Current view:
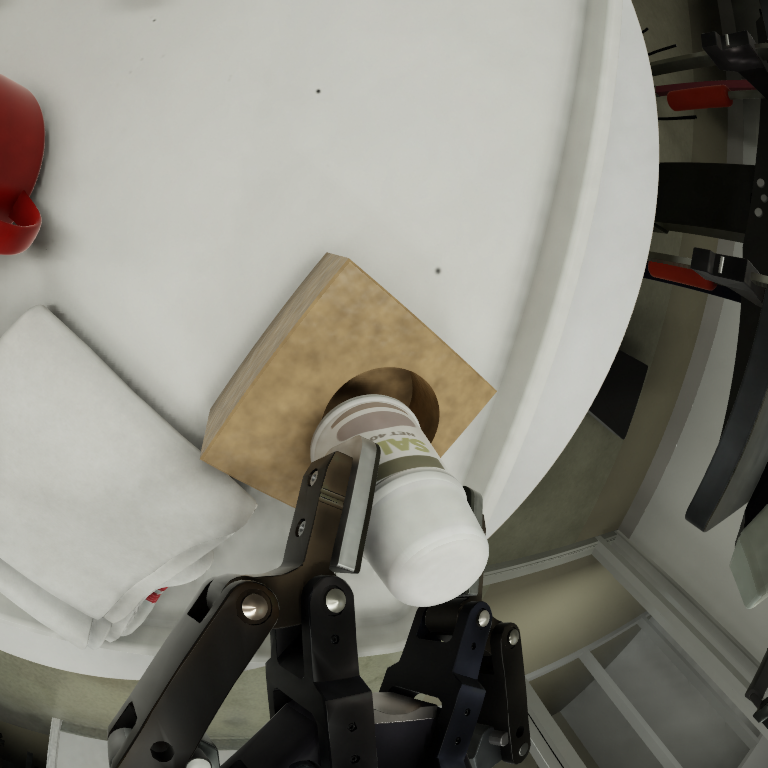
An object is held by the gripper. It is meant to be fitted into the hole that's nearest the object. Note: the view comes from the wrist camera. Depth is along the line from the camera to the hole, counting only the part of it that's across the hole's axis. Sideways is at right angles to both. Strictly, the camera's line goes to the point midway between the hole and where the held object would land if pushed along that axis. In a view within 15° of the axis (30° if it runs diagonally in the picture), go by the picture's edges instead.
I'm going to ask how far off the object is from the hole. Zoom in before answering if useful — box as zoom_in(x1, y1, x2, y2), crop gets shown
zoom_in(170, 210, 520, 560)
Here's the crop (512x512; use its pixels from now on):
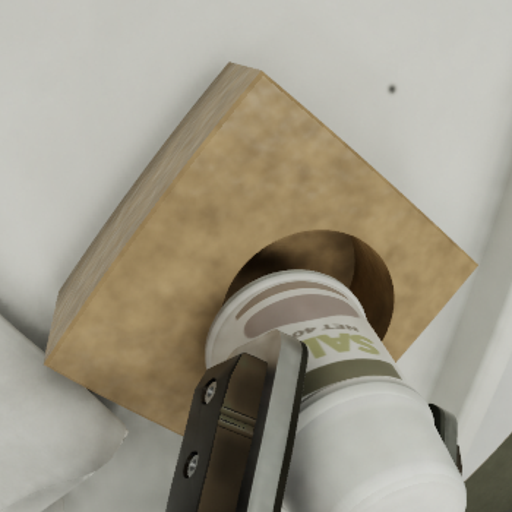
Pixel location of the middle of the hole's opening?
[310, 316]
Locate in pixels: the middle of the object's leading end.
[287, 346]
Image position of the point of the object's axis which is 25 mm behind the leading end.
[317, 397]
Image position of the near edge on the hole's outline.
[270, 243]
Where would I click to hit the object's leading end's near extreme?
[248, 282]
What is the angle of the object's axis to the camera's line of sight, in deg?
34
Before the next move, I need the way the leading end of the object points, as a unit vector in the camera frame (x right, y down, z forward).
[-0.32, -0.34, 0.88]
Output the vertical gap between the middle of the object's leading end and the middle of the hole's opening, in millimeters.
1.5
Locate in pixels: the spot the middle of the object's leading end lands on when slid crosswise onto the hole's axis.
[312, 319]
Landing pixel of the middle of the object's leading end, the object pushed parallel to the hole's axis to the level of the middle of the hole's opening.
[286, 344]
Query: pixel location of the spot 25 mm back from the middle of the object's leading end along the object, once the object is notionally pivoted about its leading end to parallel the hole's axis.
[315, 399]
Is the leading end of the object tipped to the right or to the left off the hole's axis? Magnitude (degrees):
1 deg left
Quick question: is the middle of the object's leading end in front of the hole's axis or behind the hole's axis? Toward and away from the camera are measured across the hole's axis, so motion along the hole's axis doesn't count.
Behind
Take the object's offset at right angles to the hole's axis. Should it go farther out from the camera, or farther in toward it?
Farther in toward the camera, 3.7 mm.
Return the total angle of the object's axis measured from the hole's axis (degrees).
2
